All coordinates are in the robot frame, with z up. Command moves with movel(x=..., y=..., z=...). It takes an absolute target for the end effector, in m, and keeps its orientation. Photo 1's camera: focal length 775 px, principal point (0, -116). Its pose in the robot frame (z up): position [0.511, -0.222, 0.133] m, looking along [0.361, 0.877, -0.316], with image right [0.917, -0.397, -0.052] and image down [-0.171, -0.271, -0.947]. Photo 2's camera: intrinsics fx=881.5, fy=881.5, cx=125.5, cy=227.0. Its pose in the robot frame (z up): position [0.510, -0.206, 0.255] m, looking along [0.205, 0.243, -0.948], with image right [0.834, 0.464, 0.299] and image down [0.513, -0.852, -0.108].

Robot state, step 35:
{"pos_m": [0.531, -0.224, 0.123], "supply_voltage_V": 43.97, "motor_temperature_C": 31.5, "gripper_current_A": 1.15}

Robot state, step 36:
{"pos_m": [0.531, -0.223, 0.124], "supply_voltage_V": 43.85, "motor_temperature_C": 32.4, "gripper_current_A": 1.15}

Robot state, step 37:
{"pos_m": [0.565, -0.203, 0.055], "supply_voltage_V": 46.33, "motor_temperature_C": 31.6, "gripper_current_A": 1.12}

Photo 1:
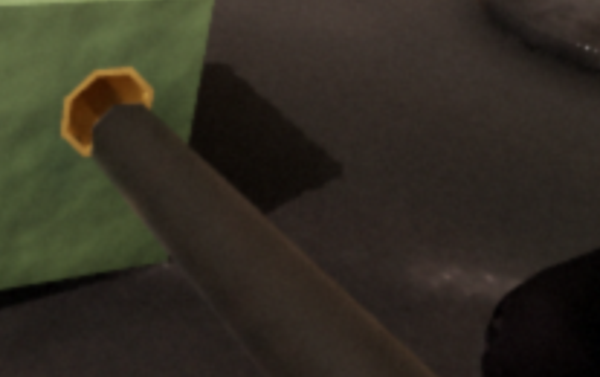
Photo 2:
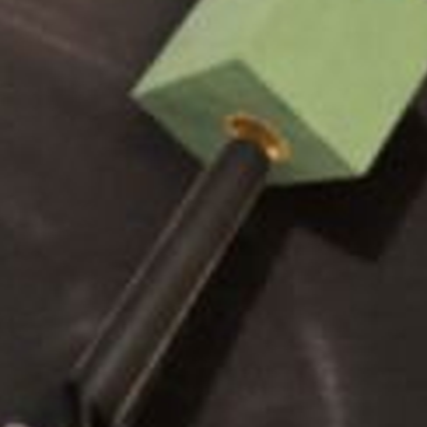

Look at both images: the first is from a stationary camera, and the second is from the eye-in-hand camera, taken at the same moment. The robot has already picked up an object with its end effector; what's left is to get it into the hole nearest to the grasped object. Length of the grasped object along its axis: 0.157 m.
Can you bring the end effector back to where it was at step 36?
movel(x=0.531, y=-0.223, z=0.124)
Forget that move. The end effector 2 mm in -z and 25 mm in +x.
movel(x=0.590, y=-0.203, z=0.053)
